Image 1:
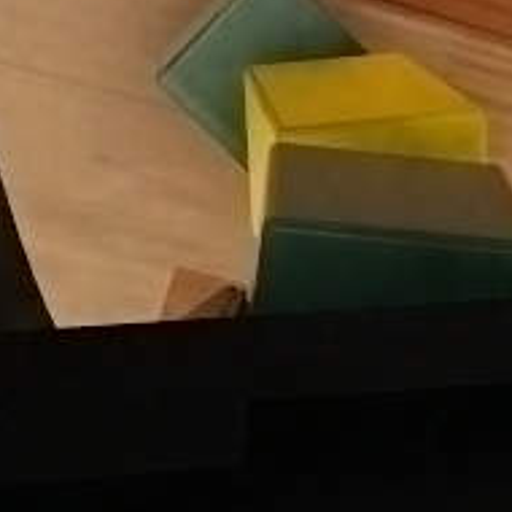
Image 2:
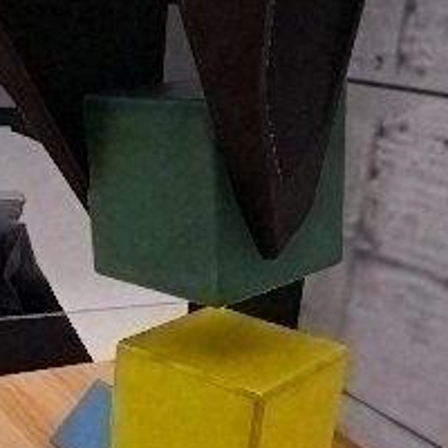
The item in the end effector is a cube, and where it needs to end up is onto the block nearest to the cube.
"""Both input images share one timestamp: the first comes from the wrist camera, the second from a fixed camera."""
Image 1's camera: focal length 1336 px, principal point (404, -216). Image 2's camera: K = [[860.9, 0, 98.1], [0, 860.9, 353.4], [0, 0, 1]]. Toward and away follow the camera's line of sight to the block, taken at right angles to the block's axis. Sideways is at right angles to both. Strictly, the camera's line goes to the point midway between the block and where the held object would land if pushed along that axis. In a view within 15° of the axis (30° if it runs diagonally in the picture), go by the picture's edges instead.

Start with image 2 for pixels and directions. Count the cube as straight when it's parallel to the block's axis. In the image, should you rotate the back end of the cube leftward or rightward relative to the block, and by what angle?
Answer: Rightward, 7.6°
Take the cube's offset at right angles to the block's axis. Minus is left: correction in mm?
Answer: 4.3 mm
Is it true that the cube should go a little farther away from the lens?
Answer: No
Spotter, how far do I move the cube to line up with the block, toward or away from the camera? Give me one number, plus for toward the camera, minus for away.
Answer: +1.1 mm
